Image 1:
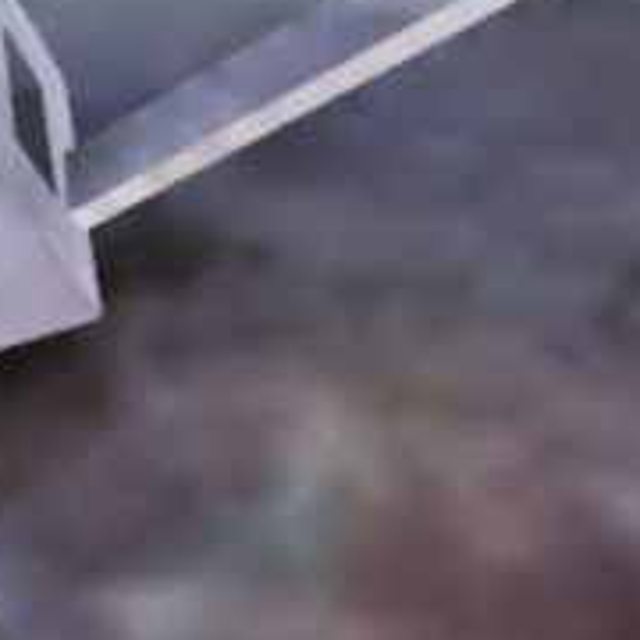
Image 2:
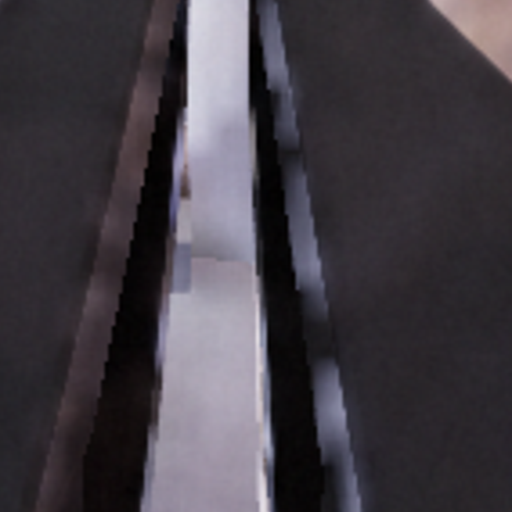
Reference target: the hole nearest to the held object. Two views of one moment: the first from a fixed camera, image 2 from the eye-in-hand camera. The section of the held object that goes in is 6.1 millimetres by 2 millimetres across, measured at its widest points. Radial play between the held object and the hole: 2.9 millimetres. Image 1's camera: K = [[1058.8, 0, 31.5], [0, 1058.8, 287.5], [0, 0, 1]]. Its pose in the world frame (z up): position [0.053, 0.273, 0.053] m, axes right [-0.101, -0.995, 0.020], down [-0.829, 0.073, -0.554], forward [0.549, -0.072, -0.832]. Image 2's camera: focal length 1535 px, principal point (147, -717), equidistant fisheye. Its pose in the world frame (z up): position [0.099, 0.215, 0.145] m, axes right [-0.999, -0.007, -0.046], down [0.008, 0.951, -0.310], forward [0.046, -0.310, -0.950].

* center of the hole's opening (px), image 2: (129, 265)
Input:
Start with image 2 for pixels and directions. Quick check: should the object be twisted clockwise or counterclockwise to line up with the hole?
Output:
counterclockwise
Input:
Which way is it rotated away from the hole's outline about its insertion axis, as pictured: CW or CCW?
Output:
CW
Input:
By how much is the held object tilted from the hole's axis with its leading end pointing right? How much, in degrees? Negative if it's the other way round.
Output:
1
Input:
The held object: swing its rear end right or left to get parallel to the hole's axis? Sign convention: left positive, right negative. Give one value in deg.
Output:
-1
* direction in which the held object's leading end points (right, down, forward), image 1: [-0.80, 0.40, 0.45]
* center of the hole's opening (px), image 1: (29, 110)
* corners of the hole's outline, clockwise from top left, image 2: (71, 239), (191, 241), (189, 292), (65, 289)
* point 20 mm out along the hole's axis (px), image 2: (125, 113)
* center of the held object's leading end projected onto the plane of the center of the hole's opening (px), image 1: (39, 203)
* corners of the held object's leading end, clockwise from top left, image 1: (63, 152), (80, 168), (84, 230), (67, 214)
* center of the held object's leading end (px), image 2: (224, 252)
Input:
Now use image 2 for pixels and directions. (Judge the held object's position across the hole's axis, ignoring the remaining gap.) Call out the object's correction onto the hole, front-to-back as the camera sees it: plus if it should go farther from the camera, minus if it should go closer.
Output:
+0.9 mm
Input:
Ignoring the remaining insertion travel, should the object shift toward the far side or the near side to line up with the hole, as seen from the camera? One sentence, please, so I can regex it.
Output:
It should shift toward the far side.
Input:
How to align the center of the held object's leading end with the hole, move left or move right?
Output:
left
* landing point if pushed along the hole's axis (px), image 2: (224, 270)
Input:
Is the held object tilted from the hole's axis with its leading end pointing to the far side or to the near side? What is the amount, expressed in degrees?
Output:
13° to the far side
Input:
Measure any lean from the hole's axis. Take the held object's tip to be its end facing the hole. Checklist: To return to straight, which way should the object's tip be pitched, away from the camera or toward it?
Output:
The tip should be pitched 13° toward the camera.
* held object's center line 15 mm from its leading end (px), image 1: (271, 84)
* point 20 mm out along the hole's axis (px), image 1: (293, 10)
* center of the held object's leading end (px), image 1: (74, 190)
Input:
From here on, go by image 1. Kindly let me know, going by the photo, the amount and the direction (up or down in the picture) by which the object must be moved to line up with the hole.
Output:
Up, 6.5 mm
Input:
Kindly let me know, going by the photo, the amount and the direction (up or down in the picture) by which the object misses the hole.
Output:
Down, 6.5 mm
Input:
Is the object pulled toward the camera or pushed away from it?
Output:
pulled
